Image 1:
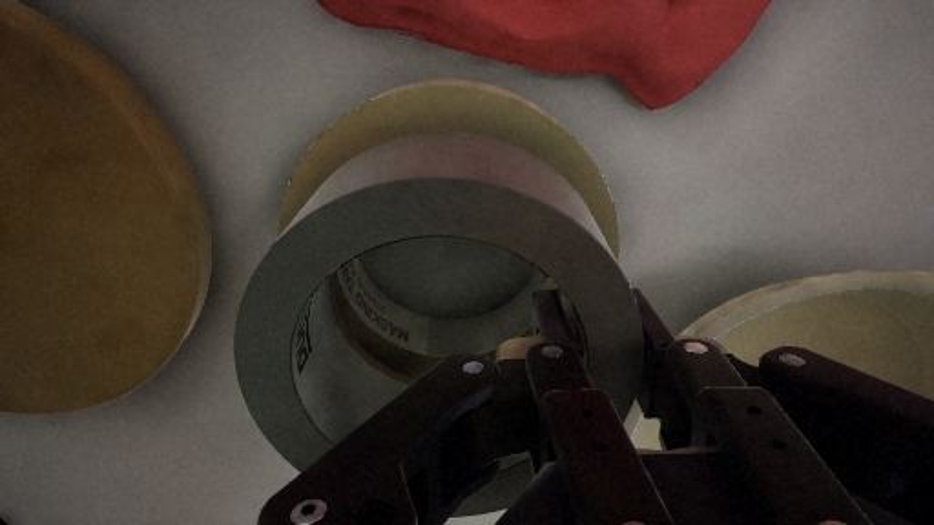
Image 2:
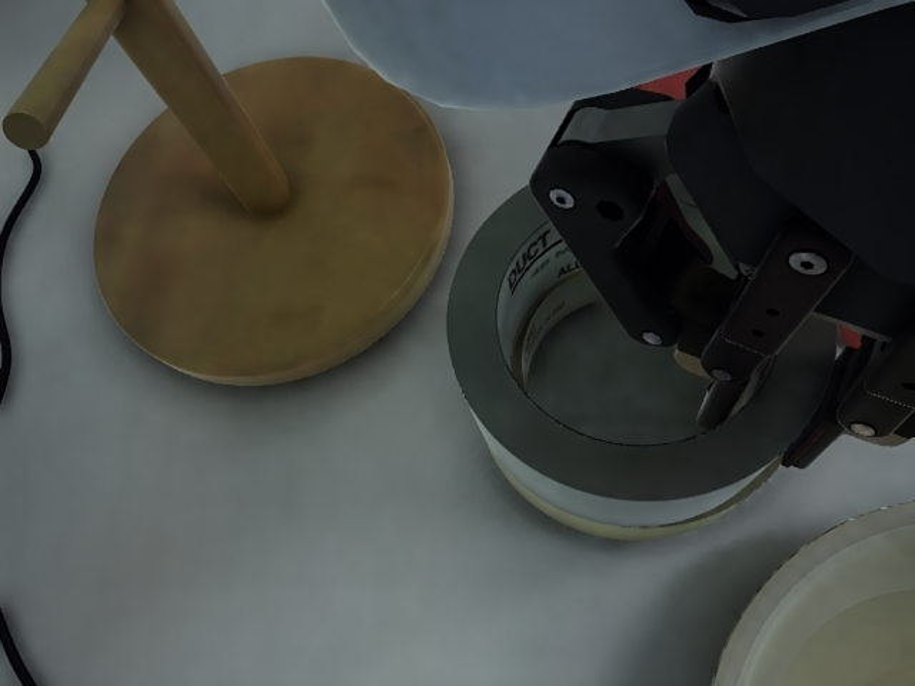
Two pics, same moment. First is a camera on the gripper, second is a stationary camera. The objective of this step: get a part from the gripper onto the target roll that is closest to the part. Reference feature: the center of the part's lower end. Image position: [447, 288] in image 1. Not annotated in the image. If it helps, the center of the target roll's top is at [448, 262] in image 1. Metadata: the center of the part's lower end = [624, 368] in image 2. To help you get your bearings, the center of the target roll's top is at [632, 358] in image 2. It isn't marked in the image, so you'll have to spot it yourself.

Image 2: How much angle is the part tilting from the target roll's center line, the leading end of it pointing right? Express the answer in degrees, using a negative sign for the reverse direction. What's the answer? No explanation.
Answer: -1

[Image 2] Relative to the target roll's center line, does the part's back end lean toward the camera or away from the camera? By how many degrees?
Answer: 0°

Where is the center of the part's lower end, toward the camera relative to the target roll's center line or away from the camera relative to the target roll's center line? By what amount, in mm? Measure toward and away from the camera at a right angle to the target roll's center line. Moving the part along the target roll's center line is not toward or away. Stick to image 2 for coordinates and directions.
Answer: Toward, 6.4 mm

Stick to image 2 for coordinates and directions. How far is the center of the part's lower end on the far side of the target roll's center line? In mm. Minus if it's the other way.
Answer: -6.4
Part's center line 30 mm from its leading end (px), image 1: [444, 337]
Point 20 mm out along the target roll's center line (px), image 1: [445, 290]
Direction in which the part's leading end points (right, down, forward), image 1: [0.00, -0.42, 0.91]
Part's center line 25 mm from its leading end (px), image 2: [630, 341]
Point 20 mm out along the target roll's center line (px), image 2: [636, 336]
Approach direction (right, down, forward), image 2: [0.16, 0.37, 0.91]
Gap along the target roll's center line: 5.8 mm
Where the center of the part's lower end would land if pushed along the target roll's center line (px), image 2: [623, 374]
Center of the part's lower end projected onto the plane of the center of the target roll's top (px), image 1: [447, 280]
